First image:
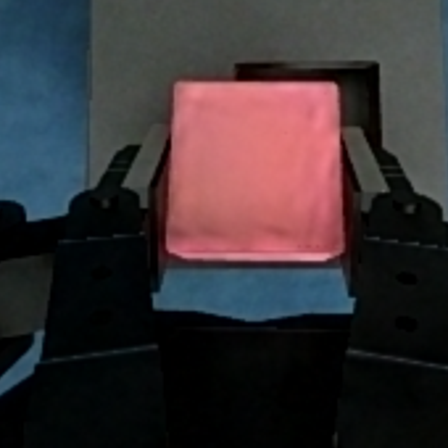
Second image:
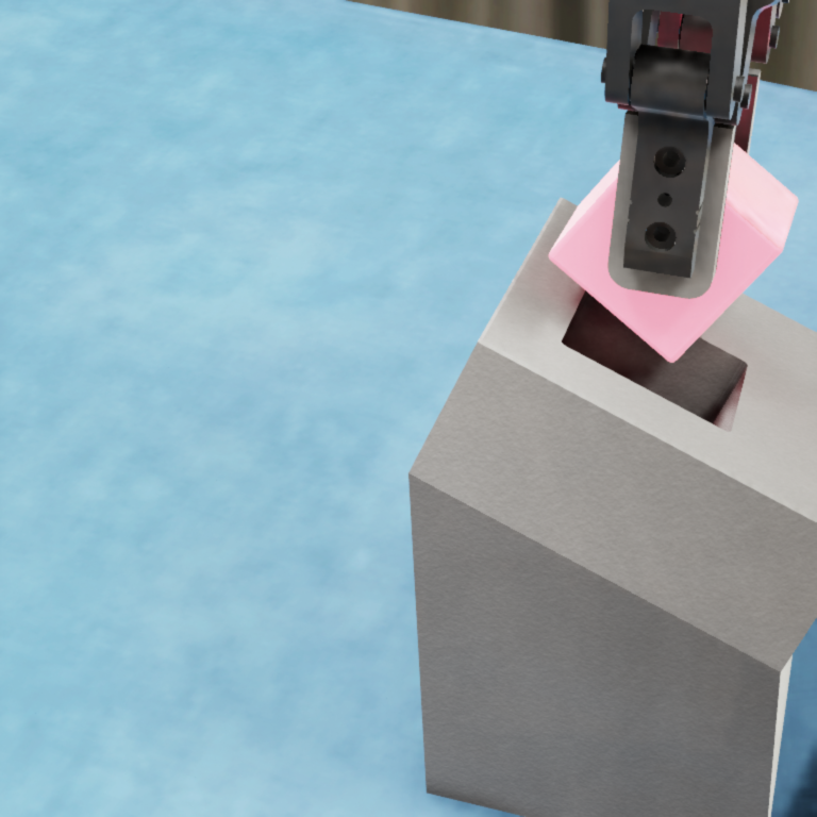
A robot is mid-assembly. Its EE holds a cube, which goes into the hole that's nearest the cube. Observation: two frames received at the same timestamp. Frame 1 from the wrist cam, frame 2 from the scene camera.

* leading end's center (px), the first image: (255, 187)
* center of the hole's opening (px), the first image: (307, 135)
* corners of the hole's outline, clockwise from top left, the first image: (233, 62), (379, 60), (384, 210), (234, 211)
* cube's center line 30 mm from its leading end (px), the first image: (255, 167)
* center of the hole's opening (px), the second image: (657, 353)
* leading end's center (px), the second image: (622, 284)
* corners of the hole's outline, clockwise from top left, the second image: (590, 279), (748, 363), (730, 433), (560, 343)
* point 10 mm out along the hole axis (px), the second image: (679, 316)
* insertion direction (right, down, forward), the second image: [-0.41, 0.79, 0.45]
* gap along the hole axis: 0.005 m
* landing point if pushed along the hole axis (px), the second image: (612, 302)
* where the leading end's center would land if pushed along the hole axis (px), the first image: (255, 186)
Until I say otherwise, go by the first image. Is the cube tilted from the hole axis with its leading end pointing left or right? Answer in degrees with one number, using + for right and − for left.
-1
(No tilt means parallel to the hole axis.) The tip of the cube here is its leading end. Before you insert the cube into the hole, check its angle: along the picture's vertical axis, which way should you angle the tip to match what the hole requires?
Up
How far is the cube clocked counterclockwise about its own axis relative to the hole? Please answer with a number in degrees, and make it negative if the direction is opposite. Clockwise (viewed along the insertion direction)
-1
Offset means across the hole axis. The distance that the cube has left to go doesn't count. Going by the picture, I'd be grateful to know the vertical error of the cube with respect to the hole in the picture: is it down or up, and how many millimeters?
Down, 14 mm
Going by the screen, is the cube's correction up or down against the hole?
The correction is up on the screen.
